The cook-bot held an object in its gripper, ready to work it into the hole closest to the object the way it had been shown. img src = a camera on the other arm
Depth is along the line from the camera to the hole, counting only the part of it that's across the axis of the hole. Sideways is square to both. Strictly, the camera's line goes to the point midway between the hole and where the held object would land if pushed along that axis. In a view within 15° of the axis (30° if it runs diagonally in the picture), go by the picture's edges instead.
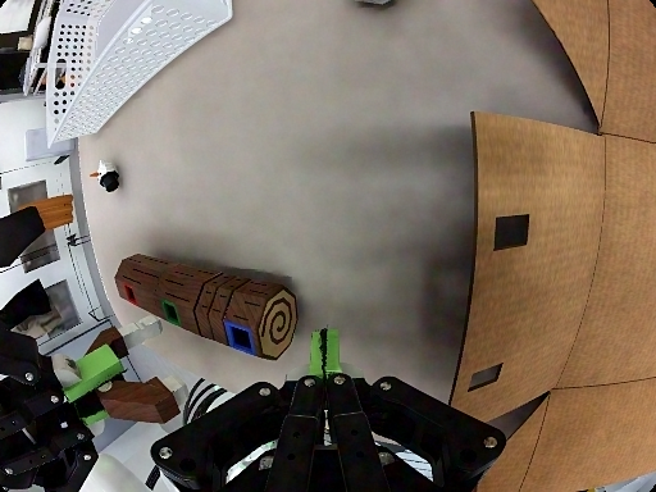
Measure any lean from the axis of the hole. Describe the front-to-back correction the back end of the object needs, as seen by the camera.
Leaning toward the camera
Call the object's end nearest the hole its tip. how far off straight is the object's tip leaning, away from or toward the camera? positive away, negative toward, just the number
-5.8°
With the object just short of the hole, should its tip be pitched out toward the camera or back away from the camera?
Back away from the camera
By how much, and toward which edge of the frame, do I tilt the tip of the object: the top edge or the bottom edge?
5.8° toward the top edge
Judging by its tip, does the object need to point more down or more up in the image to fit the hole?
up
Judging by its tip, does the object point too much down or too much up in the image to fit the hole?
down
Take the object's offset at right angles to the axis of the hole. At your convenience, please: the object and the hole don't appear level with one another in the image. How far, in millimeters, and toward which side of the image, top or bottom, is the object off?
Toward the bottom, 2 mm
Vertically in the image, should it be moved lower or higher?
Higher
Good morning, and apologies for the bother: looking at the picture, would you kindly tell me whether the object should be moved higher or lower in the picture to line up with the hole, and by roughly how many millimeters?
Higher, by 2 mm
